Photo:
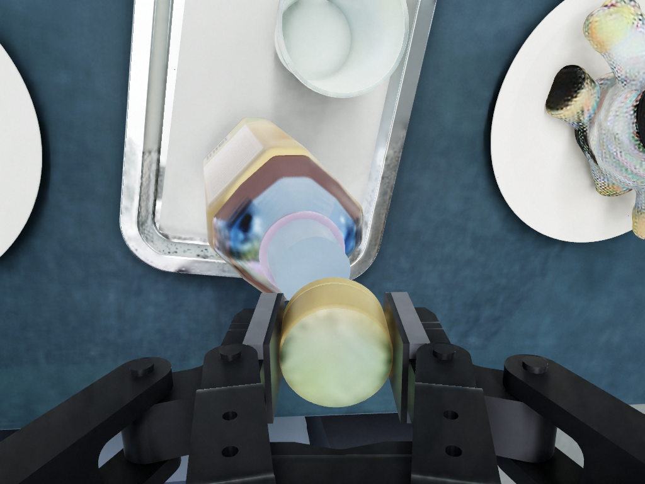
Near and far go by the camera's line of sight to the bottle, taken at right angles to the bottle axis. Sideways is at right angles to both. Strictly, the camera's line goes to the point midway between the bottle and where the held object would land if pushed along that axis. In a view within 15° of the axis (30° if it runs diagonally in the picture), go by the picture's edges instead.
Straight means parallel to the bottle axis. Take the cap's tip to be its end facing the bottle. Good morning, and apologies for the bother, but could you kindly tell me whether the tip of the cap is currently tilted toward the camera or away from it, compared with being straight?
Away
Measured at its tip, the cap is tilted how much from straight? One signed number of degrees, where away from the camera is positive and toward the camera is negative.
+7.0°
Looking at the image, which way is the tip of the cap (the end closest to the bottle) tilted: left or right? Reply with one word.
right
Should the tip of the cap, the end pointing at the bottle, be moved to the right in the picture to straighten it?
No
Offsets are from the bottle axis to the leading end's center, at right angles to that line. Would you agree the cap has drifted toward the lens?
No
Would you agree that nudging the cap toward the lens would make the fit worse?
No
